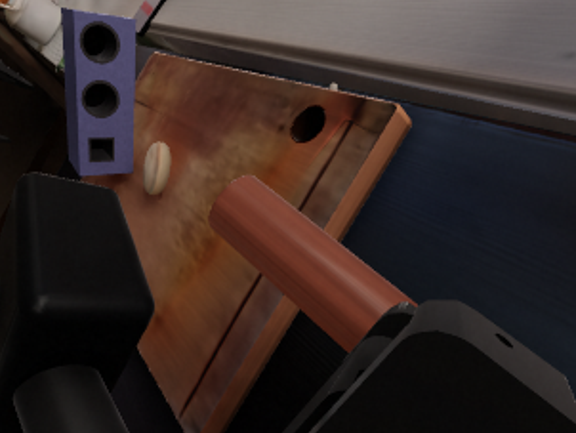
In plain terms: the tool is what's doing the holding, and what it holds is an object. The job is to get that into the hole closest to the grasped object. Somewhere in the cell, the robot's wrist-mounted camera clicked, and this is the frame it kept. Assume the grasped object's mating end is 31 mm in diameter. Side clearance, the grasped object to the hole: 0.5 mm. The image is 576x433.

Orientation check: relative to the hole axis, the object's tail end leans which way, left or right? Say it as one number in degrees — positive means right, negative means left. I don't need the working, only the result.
15
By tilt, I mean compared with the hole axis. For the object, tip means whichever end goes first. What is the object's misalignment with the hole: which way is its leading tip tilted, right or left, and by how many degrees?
Left, 15 degrees
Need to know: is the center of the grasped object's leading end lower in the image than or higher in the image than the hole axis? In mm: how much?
14.1 mm higher
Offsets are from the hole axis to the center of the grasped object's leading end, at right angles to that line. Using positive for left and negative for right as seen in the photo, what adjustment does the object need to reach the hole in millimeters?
-12.2 mm
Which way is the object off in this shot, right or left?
It's off to the left.
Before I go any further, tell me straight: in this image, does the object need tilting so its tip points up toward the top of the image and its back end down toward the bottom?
No
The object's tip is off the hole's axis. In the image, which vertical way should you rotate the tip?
Down
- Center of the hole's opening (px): [101, 99]
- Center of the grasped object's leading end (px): [231, 201]
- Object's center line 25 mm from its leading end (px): [271, 234]
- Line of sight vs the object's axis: 65°
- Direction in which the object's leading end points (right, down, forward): [-0.71, -0.60, 0.38]
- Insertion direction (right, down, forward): [-0.54, -0.42, 0.73]
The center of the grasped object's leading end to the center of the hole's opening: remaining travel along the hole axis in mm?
Unclear at this size: roughly 261 to 306 mm. A closer look would settle it.
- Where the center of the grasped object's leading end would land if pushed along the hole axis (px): [85, 86]
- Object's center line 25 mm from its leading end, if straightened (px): [262, 225]
